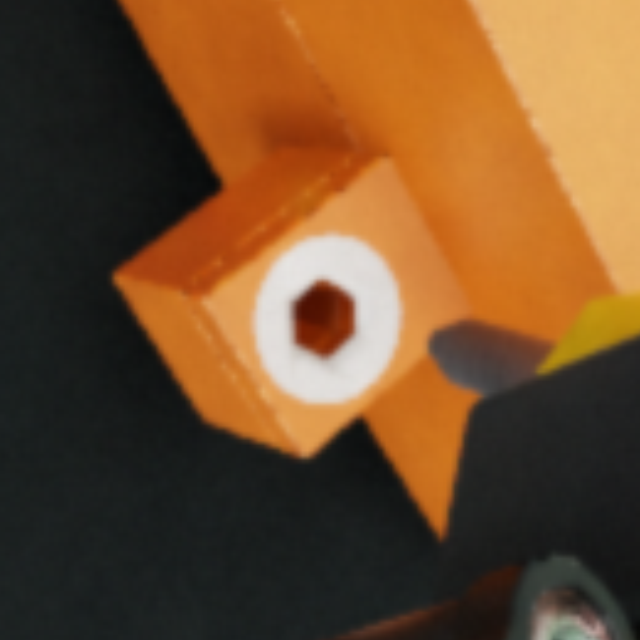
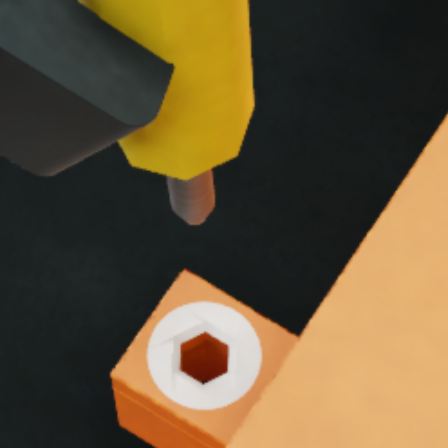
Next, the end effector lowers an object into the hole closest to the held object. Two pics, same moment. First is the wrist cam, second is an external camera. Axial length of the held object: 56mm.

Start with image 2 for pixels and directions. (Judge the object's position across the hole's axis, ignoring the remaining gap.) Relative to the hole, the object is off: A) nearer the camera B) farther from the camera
B

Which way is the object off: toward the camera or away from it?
Away from the camera, 6.6 mm.

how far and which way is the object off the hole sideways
0.9 mm left

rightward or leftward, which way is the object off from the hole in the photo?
leftward

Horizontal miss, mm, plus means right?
-0.9 mm

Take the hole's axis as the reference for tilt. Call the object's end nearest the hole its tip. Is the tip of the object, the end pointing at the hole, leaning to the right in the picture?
Yes
